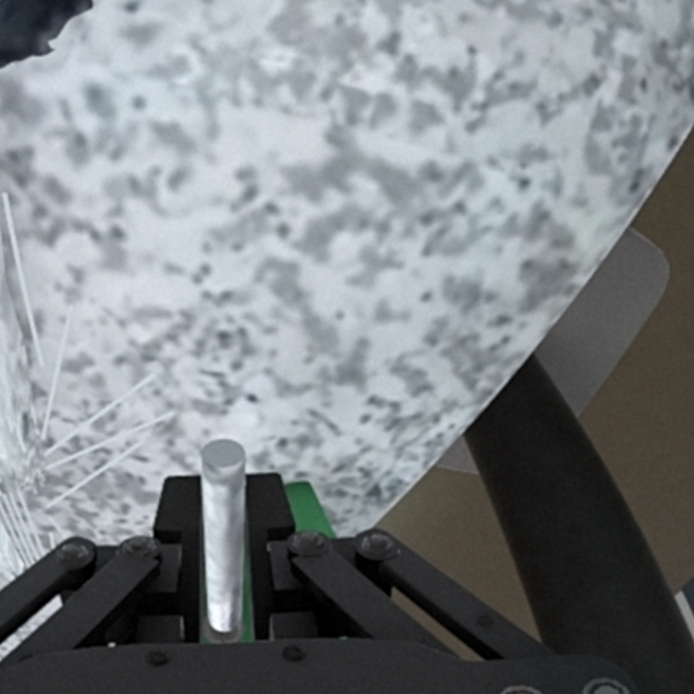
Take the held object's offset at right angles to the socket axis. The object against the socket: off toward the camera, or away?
toward the camera
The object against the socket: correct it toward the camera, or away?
away
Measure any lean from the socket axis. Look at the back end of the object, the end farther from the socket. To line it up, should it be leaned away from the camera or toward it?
Toward it
